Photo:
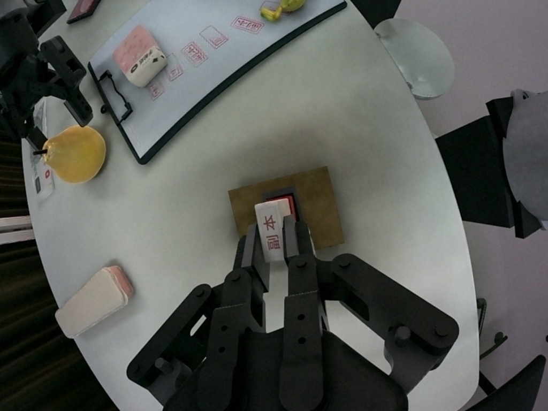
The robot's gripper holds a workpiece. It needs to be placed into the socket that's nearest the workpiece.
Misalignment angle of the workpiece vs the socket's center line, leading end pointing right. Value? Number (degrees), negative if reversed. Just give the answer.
2
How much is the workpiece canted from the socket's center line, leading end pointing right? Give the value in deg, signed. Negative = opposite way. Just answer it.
2
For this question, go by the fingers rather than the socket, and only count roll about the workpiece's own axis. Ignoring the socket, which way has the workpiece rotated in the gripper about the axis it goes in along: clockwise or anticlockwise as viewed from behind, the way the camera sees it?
clockwise
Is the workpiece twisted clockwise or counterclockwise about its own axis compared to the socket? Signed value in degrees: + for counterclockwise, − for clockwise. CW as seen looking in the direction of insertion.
-3
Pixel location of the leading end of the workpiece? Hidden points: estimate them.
[284, 220]
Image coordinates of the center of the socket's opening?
[285, 220]
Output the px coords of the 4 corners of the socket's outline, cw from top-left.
[265, 198], [293, 192], [305, 242], [277, 248]
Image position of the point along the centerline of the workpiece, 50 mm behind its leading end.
[275, 229]
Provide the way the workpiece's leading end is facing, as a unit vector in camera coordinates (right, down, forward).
[0.16, -0.04, 0.99]
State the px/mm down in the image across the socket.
1.2
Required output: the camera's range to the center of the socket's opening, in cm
20.2 cm
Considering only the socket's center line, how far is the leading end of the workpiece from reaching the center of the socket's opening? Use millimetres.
Hard to tell from nearly end-on: about 0 to 10 mm. A side view would settle it.
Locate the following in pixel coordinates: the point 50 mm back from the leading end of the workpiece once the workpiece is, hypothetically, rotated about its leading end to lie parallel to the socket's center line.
[278, 228]
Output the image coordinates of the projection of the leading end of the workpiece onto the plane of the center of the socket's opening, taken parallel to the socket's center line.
[285, 220]
